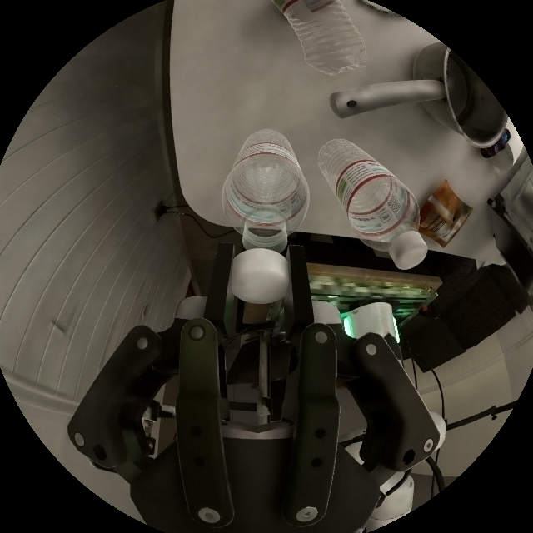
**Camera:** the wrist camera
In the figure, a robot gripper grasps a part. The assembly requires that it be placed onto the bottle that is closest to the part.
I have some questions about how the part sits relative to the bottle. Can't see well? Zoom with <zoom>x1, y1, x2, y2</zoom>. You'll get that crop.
<zoom>200, 180, 330, 310</zoom>
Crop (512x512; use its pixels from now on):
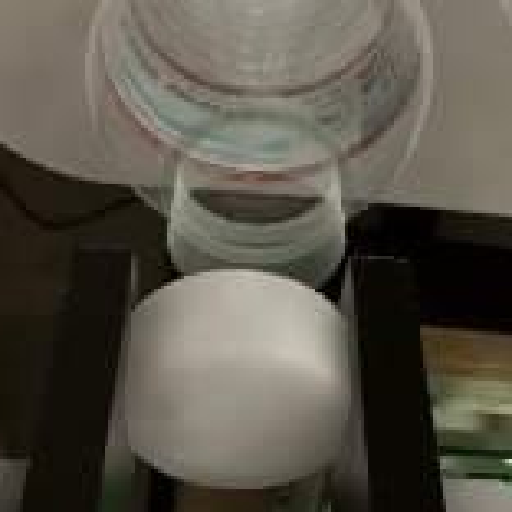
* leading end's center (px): (237, 354)
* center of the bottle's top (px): (257, 193)
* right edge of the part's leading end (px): (351, 357)
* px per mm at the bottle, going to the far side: 5.5
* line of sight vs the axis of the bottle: 38°
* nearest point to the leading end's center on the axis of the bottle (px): (253, 344)
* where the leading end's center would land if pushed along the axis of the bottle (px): (244, 203)
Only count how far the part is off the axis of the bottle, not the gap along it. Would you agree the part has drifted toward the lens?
No
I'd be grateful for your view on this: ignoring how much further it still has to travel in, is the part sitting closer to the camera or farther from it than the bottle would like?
farther
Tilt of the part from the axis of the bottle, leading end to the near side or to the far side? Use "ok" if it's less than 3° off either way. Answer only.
ok
